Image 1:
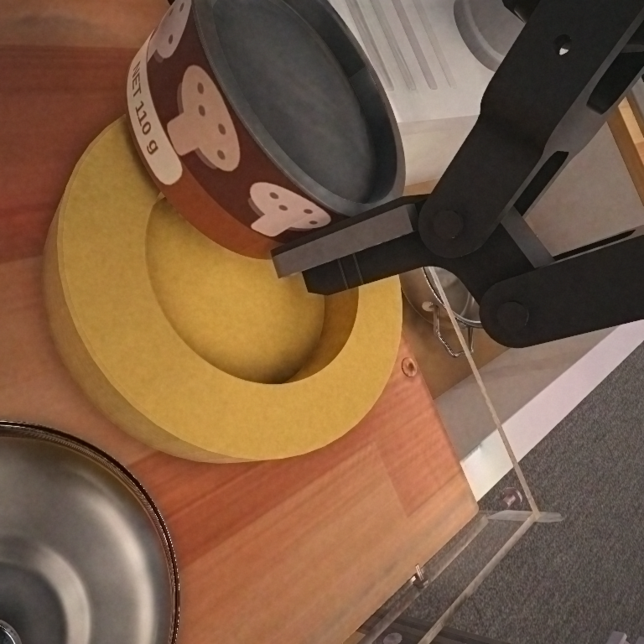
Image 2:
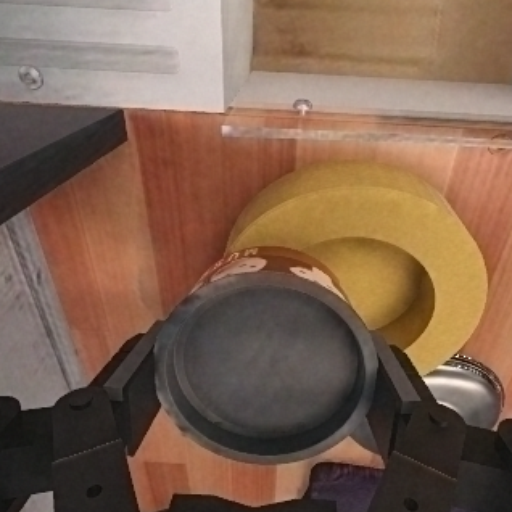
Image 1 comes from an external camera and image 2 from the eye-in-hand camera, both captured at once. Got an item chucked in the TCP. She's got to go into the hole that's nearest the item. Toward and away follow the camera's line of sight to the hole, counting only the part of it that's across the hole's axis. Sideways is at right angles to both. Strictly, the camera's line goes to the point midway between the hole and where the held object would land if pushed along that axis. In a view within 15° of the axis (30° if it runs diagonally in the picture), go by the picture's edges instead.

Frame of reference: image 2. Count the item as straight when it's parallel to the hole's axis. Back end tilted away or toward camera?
toward
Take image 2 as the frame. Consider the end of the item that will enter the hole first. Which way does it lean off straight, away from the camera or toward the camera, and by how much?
Away from the camera, 14°
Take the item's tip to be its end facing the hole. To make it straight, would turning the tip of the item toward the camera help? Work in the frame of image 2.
Yes
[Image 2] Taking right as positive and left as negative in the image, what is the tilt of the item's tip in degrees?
-2°
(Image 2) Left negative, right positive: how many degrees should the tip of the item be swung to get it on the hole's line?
2°
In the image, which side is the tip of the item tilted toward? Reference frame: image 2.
Left
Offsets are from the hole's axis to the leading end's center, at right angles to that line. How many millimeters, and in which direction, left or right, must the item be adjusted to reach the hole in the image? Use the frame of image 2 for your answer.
29.7 mm, right
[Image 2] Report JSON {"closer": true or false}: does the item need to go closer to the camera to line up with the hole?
{"closer": false}
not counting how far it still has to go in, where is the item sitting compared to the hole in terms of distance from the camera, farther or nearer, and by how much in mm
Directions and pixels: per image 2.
nearer, 1.5 mm
